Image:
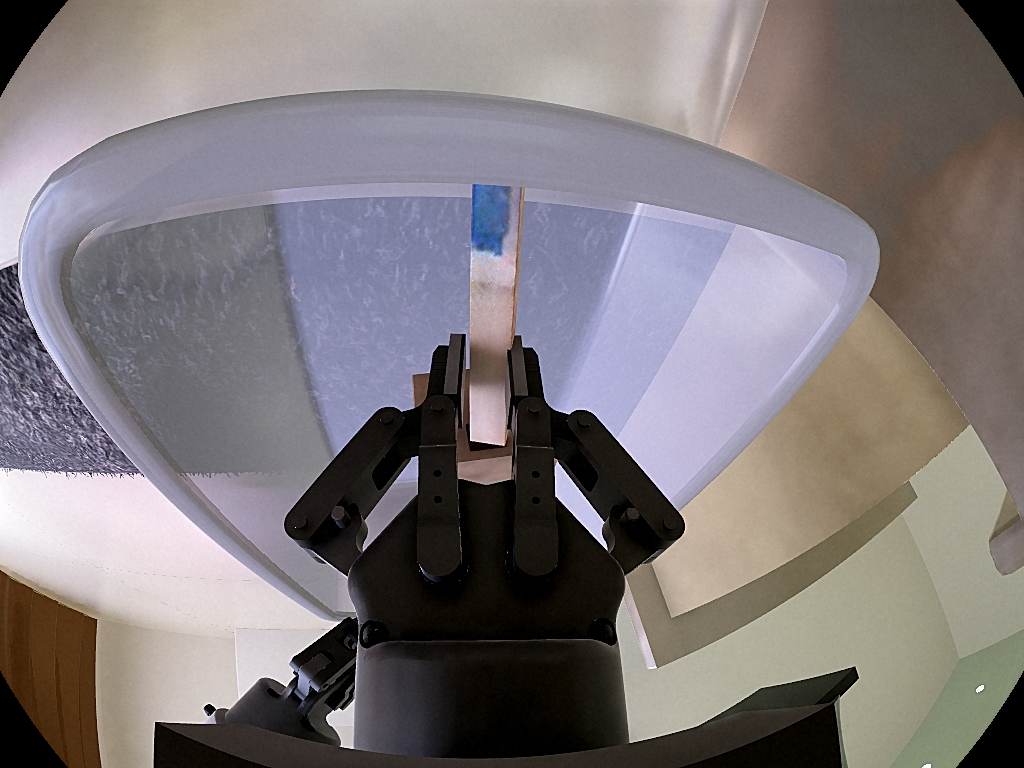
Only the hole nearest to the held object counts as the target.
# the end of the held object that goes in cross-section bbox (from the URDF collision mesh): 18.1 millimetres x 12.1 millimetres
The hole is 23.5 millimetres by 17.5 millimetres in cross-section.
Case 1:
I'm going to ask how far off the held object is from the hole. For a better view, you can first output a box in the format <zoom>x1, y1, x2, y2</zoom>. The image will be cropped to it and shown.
<zoom>390, 320, 550, 480</zoom>
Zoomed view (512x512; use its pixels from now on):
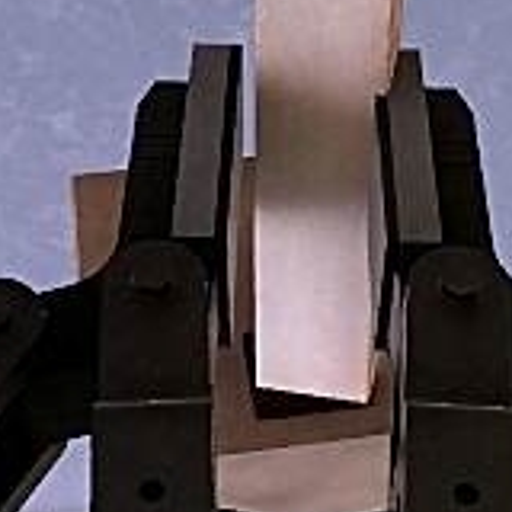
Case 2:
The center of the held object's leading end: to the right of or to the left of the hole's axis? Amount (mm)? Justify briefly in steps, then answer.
Leading end at (318, 371), hole at (319, 367)
Gap along the axis ≈ 2.9 mm
Pushed straight in, it lands at (317, 381)
Its miss has a component of 0.7 px to the left
Scale that way ≈ 6.17 px/mm
Offset = 0.7 / 6.17 = 0.1 mm
Final answer: 0.1 mm left
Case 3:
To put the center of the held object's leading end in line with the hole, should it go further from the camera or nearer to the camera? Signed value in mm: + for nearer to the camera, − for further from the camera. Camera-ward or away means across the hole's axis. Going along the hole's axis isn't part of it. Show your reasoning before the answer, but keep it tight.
Leading end at (318, 371), hole at (319, 367)
Gap along the axis ≈ 2.9 mm
Pushed straight in, it lands at (317, 381)
Its miss has a component of 14.6 px nearer to the camera
Scale that way ≈ 5.12 px/mm
Offset = 14.6 / 5.12 = 2.9 mm
Final answer: -2.9
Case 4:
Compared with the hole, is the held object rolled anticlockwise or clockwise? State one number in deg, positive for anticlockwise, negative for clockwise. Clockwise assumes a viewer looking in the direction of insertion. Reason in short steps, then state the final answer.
Across its leading end, its midline runs from (263, 363) to (373, 379)
Matched to the hole, that would run from (262, 377) to (373, 366)
So it's rolled about 21° clockwise
Final answer: -21
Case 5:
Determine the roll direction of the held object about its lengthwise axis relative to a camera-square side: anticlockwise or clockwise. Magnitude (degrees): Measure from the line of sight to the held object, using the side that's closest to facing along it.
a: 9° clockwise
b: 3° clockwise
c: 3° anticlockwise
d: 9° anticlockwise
a
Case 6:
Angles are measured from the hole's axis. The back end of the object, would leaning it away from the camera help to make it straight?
No
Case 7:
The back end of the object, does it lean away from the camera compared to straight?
Yes
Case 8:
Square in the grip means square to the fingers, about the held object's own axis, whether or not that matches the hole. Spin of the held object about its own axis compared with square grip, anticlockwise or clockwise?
clockwise
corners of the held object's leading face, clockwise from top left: (271, 340), (379, 355), (368, 404), (254, 388)
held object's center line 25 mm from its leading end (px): (323, 245)
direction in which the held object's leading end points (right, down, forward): [-0.06, 0.83, 0.56]
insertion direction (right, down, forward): [-0.08, 0.66, 0.75]
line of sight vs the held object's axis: 48°
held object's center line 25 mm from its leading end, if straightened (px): (324, 275)
